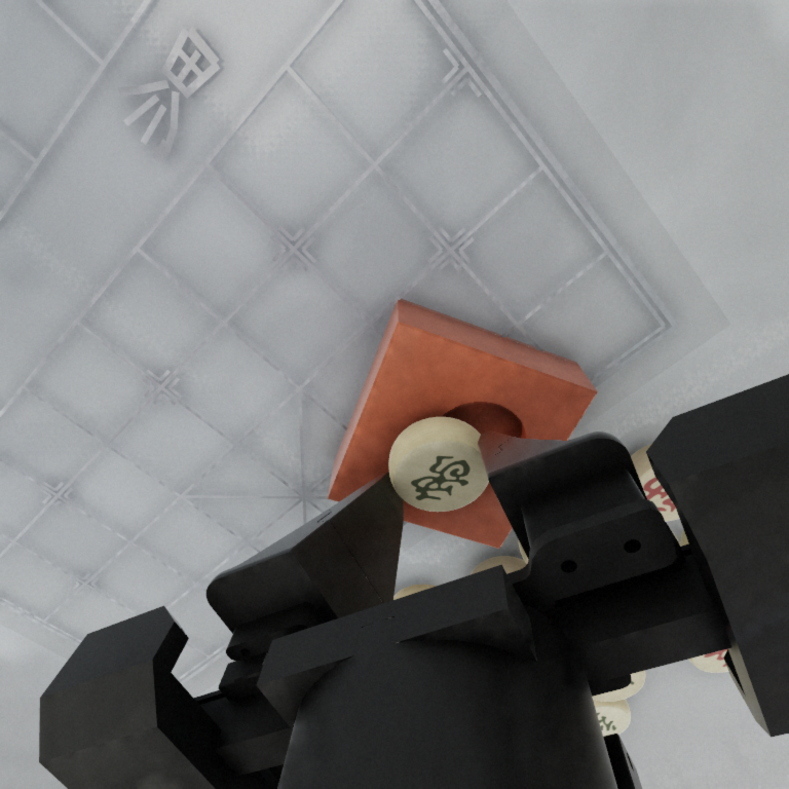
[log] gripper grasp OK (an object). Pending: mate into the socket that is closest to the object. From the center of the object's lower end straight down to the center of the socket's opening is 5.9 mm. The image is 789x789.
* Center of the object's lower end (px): (438, 453)
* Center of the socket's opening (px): (477, 444)
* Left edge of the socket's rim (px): (428, 452)
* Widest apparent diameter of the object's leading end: 95 px
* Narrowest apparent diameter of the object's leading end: 72 px
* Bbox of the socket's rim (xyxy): [427, 401, 526, 484]
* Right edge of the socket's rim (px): (526, 436)
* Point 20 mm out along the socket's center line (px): (484, 476)
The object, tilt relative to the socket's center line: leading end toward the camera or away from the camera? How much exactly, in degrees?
Toward, 6.1 degrees
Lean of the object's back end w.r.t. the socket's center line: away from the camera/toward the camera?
Away
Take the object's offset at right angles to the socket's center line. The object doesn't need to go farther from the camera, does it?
Yes, it does.
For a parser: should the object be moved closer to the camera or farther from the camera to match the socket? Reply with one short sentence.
It should be moved farther from the camera.
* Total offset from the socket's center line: 0.0151 m
